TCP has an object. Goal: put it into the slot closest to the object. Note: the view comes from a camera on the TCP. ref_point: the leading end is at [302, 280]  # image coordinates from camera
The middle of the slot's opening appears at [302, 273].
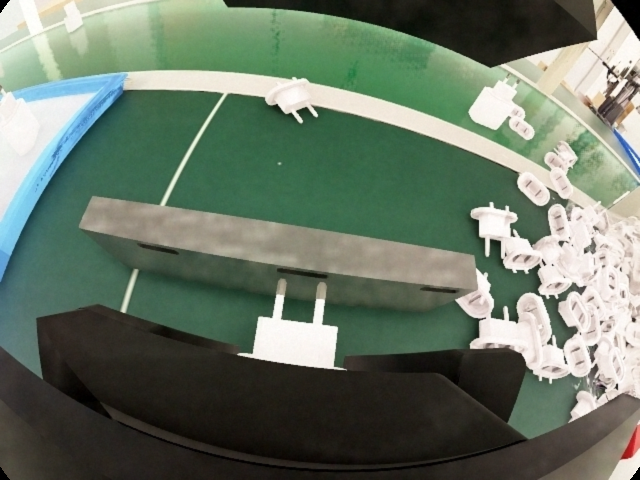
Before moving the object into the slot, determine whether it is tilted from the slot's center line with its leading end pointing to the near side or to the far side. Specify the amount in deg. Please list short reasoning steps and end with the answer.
If it were straight, the object would be seen about 73° from end-on
It's seen about 79° from end-on
Its rear end leans 79 - 73 = 6° to the far side, so its leading end points to the near side
=> near side, 6°

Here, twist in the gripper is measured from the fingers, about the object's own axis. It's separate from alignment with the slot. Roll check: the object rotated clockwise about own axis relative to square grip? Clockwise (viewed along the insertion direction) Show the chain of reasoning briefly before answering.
Across its leading end, its midline runs from [279, 278] to [326, 282]
Square in the fingers, that would run from [277, 277] to [326, 284]
So it's rolled about 18° counterclockwise
=> no

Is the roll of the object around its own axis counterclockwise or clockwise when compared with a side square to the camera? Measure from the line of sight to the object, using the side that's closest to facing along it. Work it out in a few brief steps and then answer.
Across its leading end, its midline runs from [279, 278] to [326, 282]
Square to the camera, that would run from [278, 277] to [326, 284]
So it's rolled about 16° counterclockwise
=> counterclockwise

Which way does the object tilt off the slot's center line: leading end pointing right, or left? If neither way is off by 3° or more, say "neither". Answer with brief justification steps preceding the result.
Leading end at [302, 280]
30 mm back along its center line: [292, 351]
If it were straight, that would be at [293, 351]
The difference has a component of 1.4 px left
At about 2.49 px/mm, that's 1.4 / 2.49 = 0.6 mm
Its rear end leans asin(0.6 / 30) = 1° that way, so its leading end points right
=> neither

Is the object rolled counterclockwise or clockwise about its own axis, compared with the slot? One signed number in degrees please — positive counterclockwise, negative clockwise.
19

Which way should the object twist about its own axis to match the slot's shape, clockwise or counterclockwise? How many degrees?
clockwise, 19°

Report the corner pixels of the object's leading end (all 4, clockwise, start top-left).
[277, 277], [325, 281], [327, 283], [280, 279]

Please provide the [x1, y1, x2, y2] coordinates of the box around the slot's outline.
[275, 268, 329, 278]

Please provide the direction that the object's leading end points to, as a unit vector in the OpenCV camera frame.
[0.12, -0.93, 0.34]

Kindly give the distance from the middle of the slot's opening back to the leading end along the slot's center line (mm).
3.3 mm

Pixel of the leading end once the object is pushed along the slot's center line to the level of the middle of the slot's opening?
[303, 273]

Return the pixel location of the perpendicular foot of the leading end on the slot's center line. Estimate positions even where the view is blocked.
[301, 280]
